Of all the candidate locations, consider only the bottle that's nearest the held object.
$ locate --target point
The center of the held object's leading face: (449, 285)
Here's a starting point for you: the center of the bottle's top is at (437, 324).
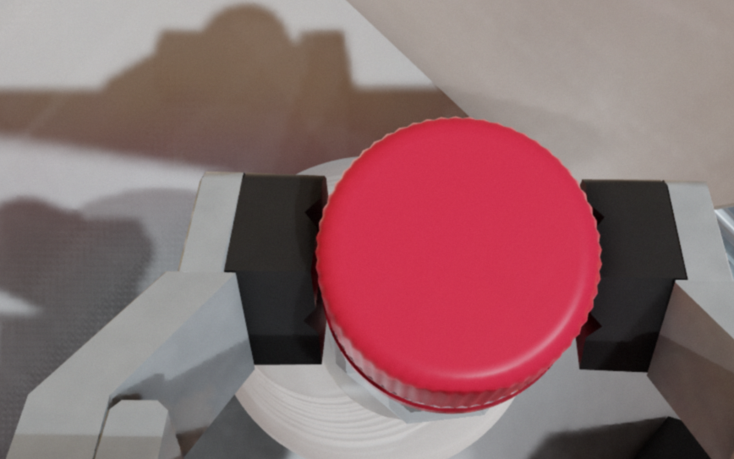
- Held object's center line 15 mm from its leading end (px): (456, 260)
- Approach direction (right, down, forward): [-0.15, 0.09, 0.98]
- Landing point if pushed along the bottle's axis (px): (443, 285)
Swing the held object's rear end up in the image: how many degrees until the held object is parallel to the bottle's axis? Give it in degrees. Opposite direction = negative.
-11
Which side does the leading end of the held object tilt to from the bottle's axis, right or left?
Right
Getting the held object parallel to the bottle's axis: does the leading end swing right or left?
Left
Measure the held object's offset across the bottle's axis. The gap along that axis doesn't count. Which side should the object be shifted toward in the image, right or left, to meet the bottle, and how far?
Left, 0.8 mm
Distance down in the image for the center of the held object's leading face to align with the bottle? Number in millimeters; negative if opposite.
4.9
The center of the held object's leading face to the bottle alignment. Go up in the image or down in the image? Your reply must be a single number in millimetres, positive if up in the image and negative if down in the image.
-4.9
